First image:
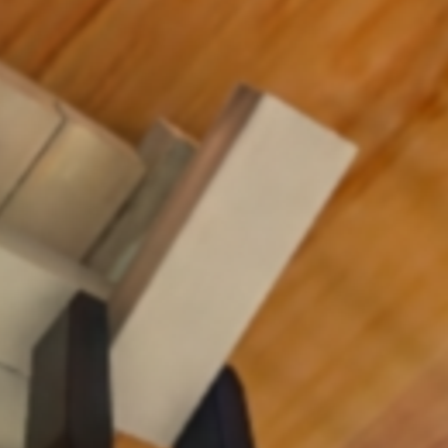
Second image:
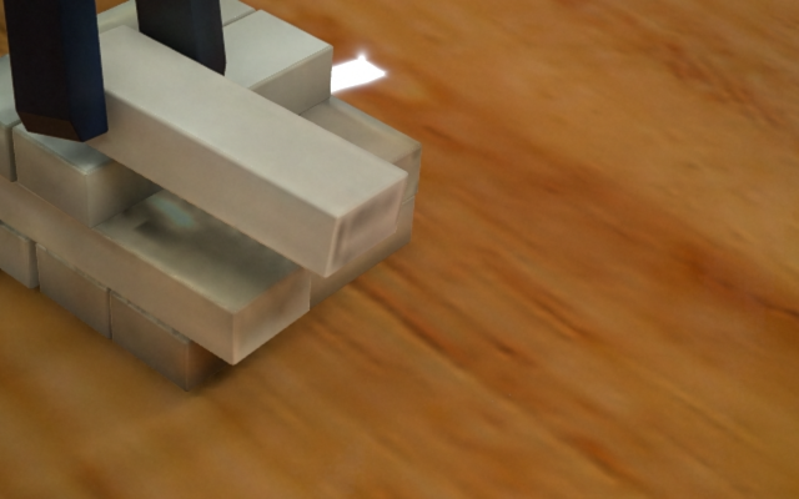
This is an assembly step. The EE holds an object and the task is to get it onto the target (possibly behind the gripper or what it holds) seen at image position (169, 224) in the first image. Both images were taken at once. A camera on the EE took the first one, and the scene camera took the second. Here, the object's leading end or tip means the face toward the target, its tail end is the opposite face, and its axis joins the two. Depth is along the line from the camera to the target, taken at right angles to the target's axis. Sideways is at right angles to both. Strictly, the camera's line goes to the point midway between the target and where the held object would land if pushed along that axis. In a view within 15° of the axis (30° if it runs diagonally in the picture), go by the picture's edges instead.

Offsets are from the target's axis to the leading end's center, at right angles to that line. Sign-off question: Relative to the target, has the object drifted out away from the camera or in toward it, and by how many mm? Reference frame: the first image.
In toward the camera, 2.2 mm
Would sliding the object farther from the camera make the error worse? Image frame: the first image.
No
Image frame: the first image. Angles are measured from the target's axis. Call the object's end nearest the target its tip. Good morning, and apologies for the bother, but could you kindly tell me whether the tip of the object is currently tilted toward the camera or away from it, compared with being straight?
Away
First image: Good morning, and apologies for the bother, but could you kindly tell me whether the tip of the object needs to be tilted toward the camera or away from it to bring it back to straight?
Toward
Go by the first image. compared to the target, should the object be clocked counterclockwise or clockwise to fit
clockwise
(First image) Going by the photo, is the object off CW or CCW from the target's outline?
It's off 3° CCW.
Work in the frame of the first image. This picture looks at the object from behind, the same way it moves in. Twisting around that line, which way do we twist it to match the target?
Clockwise.
